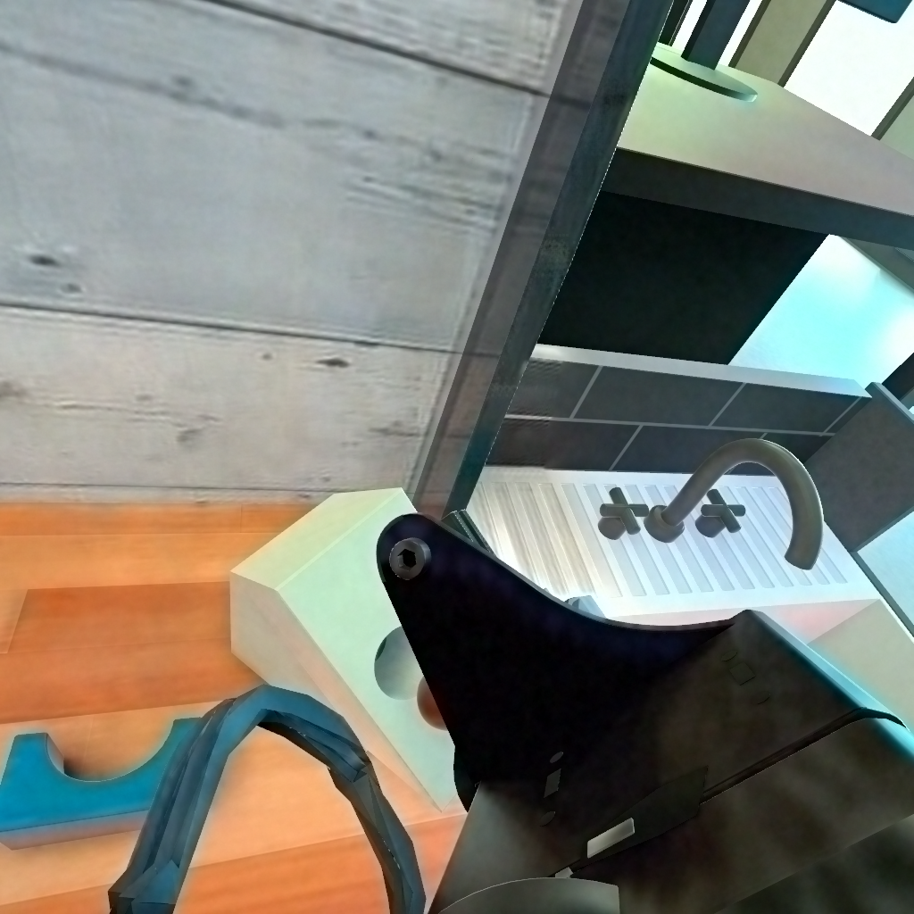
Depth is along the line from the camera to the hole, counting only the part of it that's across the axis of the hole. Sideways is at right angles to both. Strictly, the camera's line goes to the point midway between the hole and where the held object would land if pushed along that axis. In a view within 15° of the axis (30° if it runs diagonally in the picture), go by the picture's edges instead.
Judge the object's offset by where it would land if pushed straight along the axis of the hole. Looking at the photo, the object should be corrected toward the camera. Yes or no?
Yes
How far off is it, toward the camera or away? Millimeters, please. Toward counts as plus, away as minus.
-6.0 mm
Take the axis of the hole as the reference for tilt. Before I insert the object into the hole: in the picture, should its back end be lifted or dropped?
Dropped
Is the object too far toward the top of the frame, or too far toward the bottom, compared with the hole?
Too far toward the bottom
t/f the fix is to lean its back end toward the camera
true
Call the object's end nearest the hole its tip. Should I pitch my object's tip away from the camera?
Yes.
